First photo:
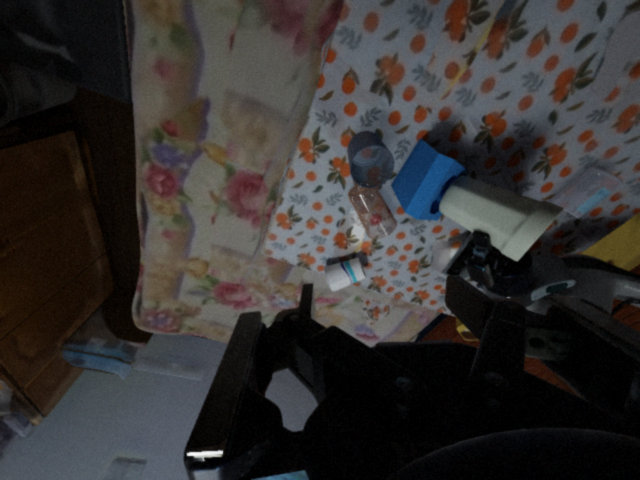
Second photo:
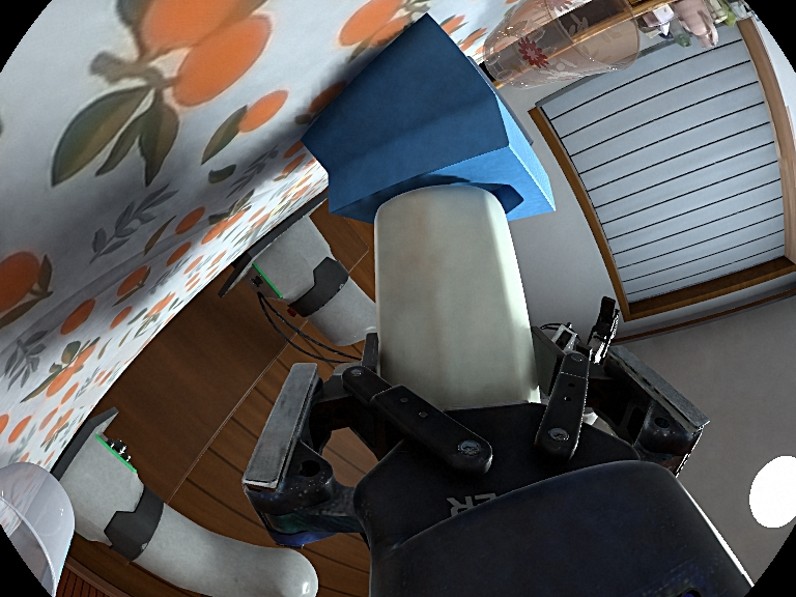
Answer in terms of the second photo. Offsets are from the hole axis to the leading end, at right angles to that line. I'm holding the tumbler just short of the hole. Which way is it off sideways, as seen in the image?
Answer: Left.
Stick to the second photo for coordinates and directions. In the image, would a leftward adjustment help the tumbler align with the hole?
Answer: No
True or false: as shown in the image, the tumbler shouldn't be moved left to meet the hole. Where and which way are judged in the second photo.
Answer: True
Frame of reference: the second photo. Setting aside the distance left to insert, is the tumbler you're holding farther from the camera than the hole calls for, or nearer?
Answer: Nearer
